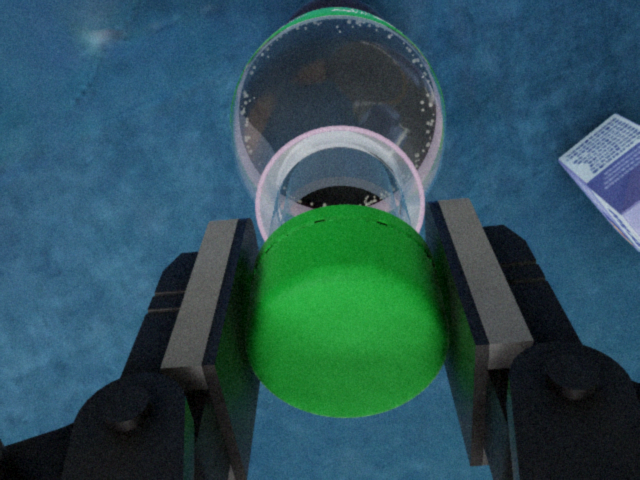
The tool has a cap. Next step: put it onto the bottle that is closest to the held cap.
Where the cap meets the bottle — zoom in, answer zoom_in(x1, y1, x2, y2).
zoom_in(190, 100, 480, 390)
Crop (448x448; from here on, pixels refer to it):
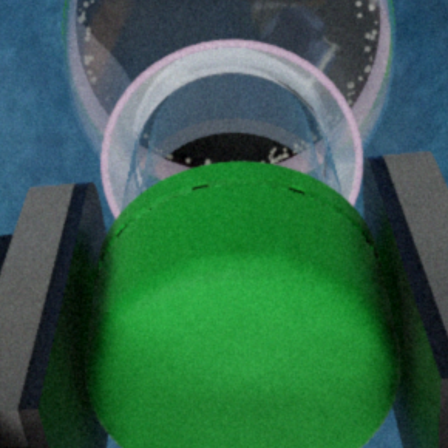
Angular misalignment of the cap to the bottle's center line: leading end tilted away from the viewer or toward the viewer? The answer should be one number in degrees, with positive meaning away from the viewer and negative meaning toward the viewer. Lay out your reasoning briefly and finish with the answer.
Leading end at [237, 282]
10 mm back along its center line: [240, 344]
If it were straight, that would be at [239, 331]
The difference has a component of 13.3 px away from the viewer
At about 8.64 px/mm, that's 13.3 / 8.64 = 1.5 mm
Its rear end leans asin(1.5 / 10) = 9° that way, so its leading end points toward the viewer
So: -9
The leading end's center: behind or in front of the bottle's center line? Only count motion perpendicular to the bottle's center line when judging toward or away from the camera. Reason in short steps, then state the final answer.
Leading end at [237, 282], bottle at [232, 226]
Gap along the axis ≈ 4.1 mm
Pushed straight on, it lands at [237, 265]
Its miss has a component of 39.4 px away from the viewer
Scale that way ≈ 8.05 px/mm
Offset = 39.4 / 8.05 = 4.9 mm
So: Behind
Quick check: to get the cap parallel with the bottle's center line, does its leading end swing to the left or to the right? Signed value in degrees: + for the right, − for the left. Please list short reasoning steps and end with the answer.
Leading end at [237, 282]
10 mm back along its center line: [240, 344]
If it were straight, that would be at [239, 331]
The difference has a component of 0.8 px to the right
At about 10.13 px/mm, that's 0.8 / 10.13 = 0.1 mm
Its rear end leans asin(0.1 / 10) = 1° that way, so its leading end points to the left
So: +1
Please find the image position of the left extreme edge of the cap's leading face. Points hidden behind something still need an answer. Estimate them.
[97, 287]
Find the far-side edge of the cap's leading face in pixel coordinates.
[240, 386]
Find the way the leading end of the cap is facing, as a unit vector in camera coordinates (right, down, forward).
[0.01, -0.55, 0.83]
